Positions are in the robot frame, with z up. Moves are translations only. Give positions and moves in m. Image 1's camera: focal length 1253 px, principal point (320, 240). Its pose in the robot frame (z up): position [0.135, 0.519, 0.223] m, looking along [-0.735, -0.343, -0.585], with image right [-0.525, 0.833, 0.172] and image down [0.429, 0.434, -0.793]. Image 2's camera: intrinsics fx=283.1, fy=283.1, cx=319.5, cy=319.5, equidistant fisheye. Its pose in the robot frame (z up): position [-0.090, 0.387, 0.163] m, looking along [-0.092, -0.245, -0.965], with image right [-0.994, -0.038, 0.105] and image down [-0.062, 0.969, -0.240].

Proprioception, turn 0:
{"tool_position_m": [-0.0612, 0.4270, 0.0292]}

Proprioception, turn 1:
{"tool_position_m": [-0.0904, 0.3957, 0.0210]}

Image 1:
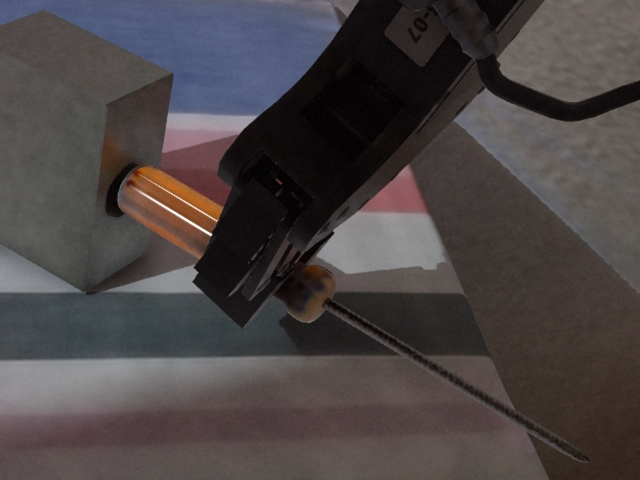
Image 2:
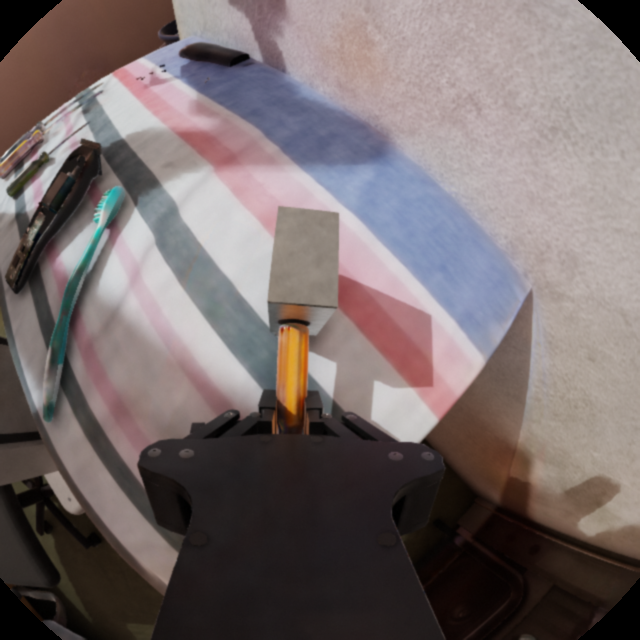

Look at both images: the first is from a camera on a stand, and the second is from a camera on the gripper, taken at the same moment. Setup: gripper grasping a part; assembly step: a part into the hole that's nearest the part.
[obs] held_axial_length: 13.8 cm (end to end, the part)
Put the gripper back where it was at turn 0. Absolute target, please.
[-0.0612, 0.4270, 0.0292]
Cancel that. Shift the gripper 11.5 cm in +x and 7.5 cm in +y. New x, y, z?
[0.0246, 0.4707, 0.0210]
